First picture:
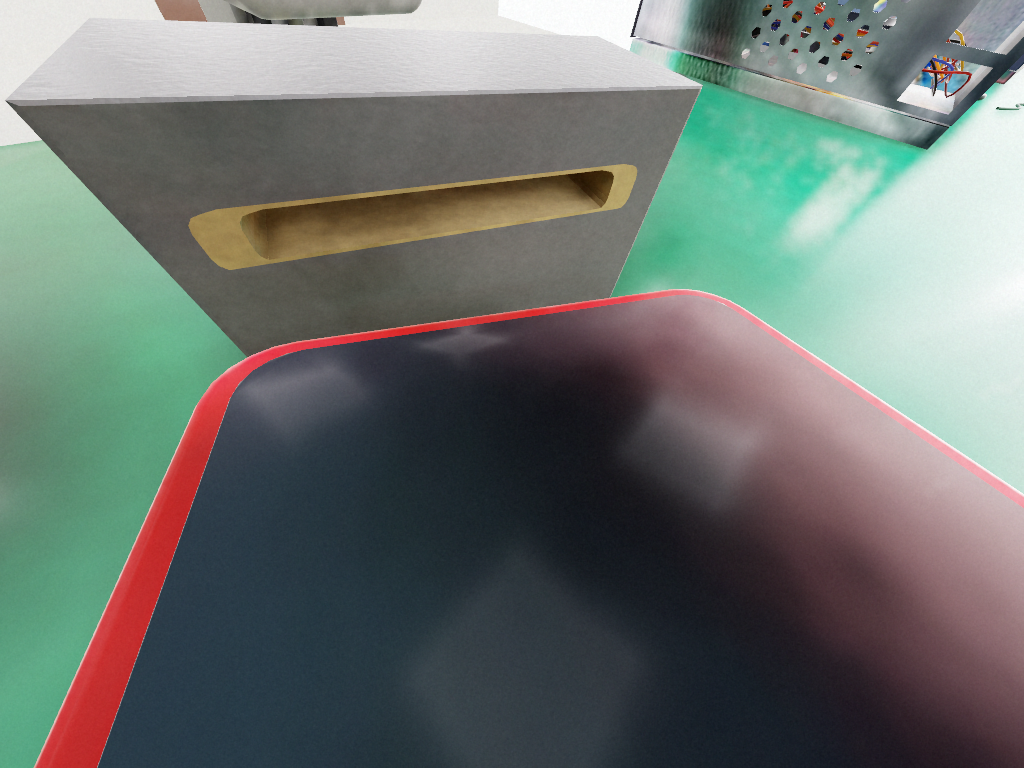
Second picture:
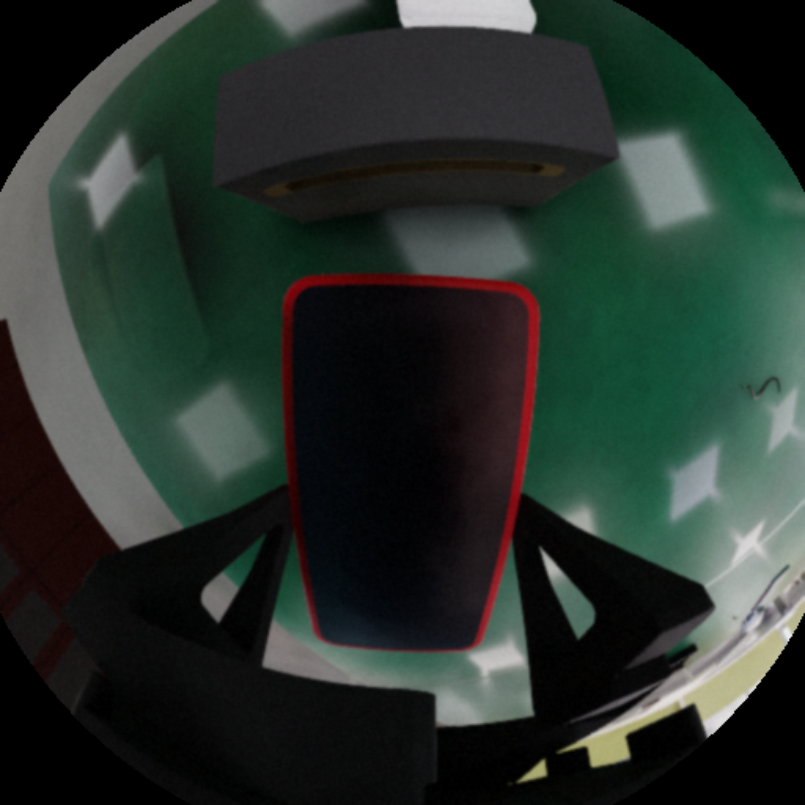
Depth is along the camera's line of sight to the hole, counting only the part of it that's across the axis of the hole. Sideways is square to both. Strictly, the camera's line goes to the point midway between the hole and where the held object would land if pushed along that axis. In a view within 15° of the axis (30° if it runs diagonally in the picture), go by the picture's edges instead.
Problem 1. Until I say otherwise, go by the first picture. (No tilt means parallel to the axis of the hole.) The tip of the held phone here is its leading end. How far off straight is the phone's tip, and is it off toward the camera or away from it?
12°, away from the camera
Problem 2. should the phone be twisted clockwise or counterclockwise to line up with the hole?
counterclockwise
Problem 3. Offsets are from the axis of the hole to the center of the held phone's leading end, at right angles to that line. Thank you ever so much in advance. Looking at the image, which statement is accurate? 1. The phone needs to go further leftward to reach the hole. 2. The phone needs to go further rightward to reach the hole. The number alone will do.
2
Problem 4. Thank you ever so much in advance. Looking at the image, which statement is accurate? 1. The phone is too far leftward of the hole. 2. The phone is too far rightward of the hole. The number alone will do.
1
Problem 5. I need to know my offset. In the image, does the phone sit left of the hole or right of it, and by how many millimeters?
Left of it, 3.7 mm
